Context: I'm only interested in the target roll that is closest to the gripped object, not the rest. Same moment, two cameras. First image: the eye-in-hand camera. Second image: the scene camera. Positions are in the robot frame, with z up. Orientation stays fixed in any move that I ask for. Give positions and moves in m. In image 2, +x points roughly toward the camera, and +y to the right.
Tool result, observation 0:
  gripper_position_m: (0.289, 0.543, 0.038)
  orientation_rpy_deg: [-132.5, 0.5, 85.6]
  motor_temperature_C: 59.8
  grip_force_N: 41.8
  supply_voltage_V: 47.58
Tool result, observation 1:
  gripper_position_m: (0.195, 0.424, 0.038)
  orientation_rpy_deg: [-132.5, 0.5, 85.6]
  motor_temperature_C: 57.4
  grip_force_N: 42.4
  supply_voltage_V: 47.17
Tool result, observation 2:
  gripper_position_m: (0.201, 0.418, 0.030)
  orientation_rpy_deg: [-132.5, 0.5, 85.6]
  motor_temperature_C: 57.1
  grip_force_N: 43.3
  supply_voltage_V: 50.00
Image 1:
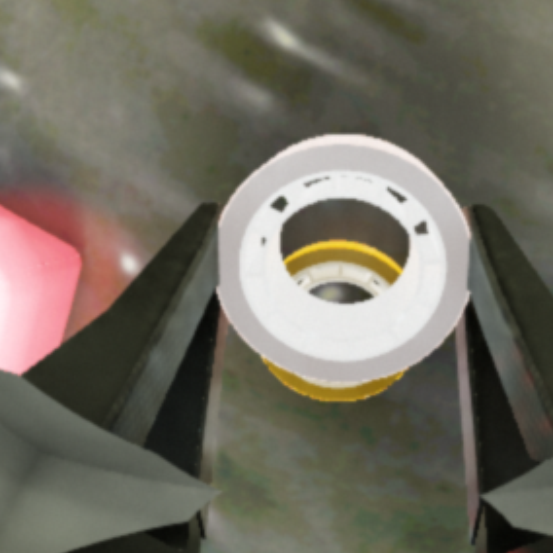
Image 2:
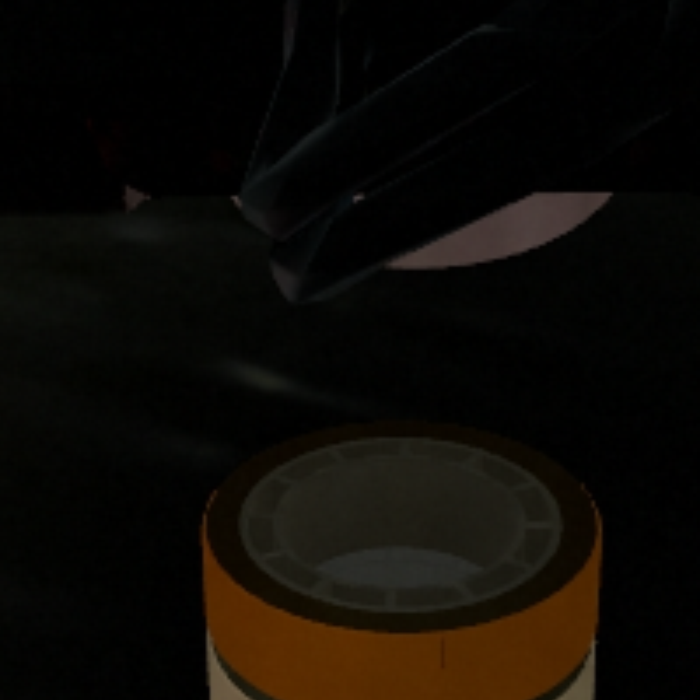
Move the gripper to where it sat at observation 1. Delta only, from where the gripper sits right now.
(-0.006, 0.006, 0.008)
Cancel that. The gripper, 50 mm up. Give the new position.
(0.201, 0.418, 0.080)
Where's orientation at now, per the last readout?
[-132.5, 0.5, 85.6]
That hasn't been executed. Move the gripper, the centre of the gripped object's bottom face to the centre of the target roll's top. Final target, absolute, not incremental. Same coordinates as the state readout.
(0.226, 0.414, -0.002)
